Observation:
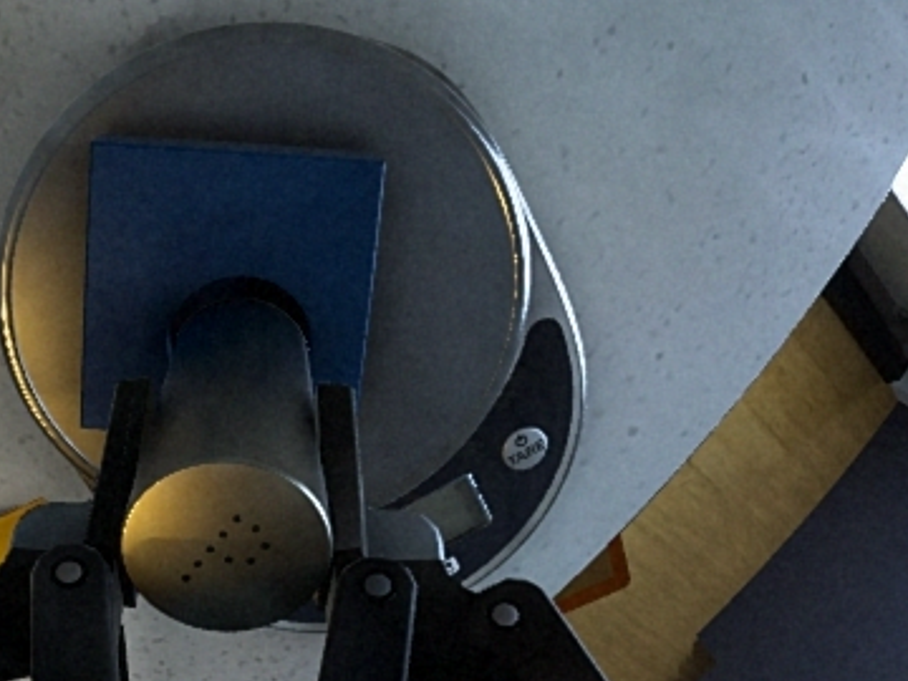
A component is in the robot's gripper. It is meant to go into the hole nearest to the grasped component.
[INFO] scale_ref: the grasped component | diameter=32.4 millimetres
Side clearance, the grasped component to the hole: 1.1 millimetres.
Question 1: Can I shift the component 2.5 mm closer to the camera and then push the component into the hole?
No. Swing the component's back end 3 deg right, pivoting on its leading end. Then make that move, and push it straight in.

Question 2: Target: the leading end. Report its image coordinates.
[240, 362]

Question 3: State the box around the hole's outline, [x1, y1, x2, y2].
[167, 276, 311, 412]

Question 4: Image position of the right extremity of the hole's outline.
[312, 338]

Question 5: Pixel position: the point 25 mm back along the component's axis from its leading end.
[237, 404]

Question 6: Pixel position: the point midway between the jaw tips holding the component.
[235, 412]

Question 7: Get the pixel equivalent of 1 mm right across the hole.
4.2

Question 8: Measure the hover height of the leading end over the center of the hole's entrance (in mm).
4.5

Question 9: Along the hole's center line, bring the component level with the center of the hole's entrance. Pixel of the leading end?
[239, 356]

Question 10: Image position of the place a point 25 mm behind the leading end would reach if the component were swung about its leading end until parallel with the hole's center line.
[244, 404]

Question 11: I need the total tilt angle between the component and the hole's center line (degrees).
3
